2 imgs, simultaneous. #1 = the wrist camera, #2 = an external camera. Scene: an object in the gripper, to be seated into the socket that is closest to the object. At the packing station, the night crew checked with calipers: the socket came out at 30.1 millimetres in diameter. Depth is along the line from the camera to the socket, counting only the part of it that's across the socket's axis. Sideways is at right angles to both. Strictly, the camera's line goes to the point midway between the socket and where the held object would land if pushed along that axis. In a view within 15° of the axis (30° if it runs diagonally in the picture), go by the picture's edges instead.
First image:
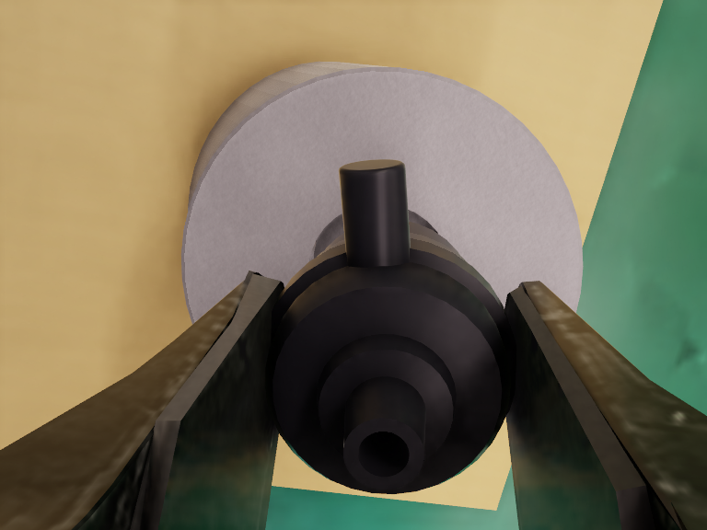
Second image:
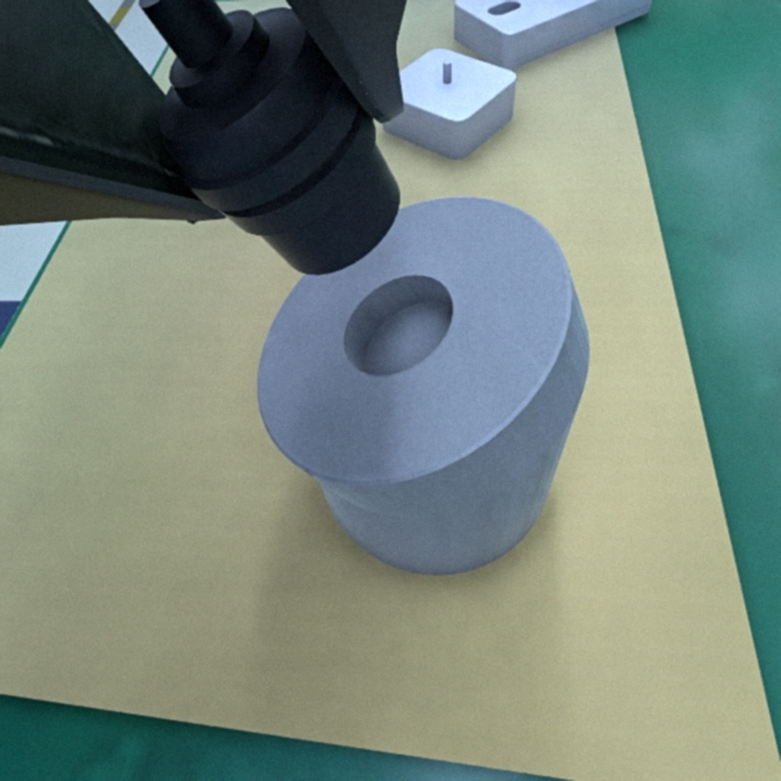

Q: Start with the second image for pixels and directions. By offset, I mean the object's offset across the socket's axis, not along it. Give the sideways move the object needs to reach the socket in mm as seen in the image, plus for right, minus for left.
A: -4 mm

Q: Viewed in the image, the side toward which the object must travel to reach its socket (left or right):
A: Left

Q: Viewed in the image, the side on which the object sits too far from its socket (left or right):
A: Right

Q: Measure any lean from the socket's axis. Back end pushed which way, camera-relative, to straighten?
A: Away from the camera.

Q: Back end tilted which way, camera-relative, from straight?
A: Toward the camera.

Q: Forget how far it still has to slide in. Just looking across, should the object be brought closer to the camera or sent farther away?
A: closer

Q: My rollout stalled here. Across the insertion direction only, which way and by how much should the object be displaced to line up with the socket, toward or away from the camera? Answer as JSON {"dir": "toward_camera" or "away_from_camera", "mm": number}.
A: {"dir": "toward_camera", "mm": 3}

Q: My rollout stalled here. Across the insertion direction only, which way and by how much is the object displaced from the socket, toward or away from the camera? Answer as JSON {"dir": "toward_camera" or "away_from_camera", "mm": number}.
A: {"dir": "away_from_camera", "mm": 3}
